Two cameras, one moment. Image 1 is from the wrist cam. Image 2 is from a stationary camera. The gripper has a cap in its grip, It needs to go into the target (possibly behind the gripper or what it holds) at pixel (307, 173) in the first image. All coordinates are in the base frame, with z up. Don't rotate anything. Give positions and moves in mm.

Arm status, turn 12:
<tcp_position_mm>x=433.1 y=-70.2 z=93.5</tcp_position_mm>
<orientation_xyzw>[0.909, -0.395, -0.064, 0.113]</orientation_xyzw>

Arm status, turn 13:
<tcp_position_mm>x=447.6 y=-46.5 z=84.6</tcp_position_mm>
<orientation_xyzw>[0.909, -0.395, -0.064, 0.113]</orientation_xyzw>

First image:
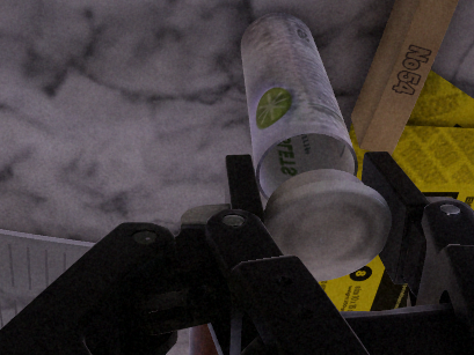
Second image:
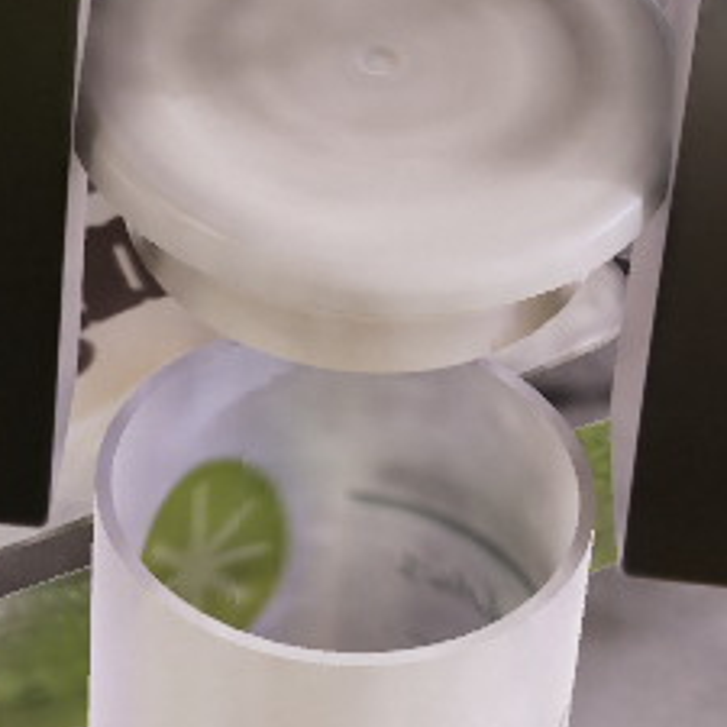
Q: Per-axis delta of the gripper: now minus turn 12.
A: x=14.5 y=23.7 z=-8.9
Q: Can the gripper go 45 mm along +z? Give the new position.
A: x=447.6 y=-46.5 z=129.6
